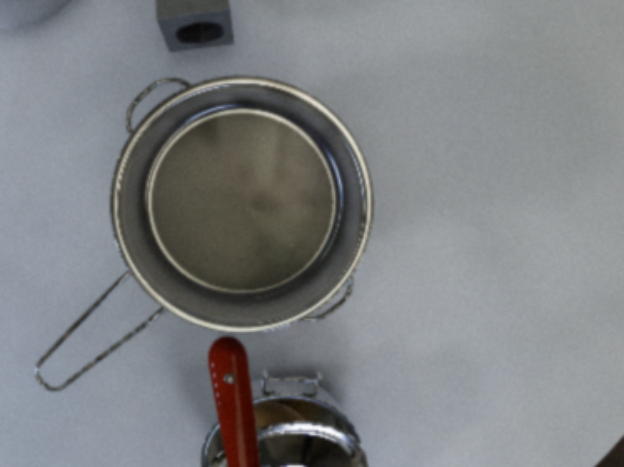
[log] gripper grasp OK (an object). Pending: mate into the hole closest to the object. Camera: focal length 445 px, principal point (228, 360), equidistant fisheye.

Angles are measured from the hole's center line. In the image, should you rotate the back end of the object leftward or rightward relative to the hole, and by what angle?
Leftward, 4°
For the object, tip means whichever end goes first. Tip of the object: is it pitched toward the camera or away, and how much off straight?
Toward, 4°
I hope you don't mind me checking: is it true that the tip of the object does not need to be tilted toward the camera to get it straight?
Yes
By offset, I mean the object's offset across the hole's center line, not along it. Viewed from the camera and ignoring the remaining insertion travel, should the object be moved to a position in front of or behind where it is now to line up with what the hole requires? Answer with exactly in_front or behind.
in_front
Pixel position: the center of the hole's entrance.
(199, 33)
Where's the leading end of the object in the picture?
(224, 336)
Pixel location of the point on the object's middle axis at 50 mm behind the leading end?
(240, 443)
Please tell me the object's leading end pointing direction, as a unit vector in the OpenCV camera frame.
[-0.15, -0.97, -0.18]
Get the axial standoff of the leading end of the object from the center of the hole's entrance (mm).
143 mm
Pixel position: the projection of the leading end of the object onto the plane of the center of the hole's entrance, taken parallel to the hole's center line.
(199, 47)
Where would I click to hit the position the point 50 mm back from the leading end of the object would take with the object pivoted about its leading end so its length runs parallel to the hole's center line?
(234, 446)
